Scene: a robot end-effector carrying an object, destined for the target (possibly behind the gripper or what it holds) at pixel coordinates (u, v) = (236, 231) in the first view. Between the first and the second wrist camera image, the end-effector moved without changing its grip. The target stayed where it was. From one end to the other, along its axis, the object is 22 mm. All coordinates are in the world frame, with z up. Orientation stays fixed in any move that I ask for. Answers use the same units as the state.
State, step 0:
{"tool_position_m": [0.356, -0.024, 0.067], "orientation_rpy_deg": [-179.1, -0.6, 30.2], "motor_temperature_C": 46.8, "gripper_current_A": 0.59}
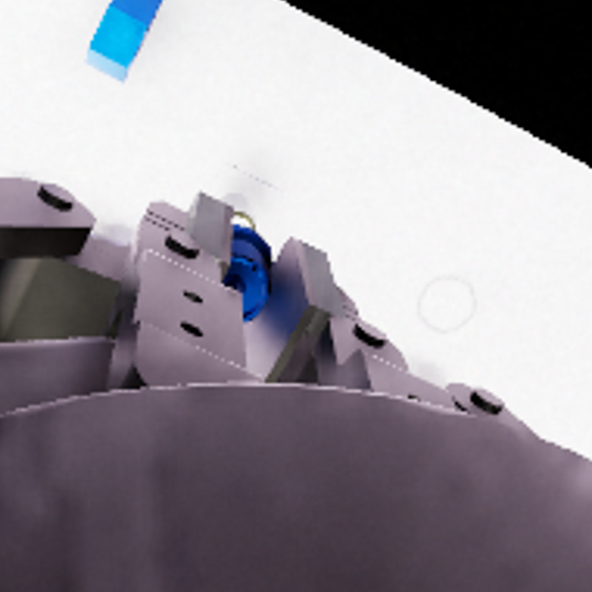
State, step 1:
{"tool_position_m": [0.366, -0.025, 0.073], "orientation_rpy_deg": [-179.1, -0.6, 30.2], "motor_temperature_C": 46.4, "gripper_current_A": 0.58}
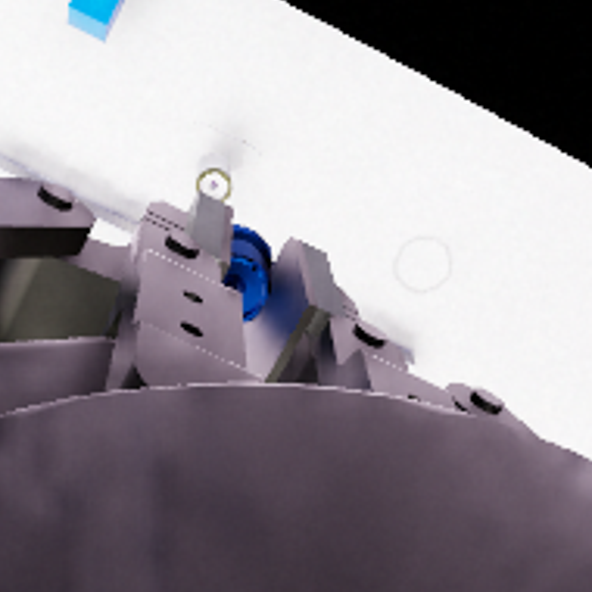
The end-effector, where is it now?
[0.366, -0.025, 0.073]

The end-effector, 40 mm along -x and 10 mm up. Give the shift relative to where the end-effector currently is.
[-0.040, 0.000, 0.010]
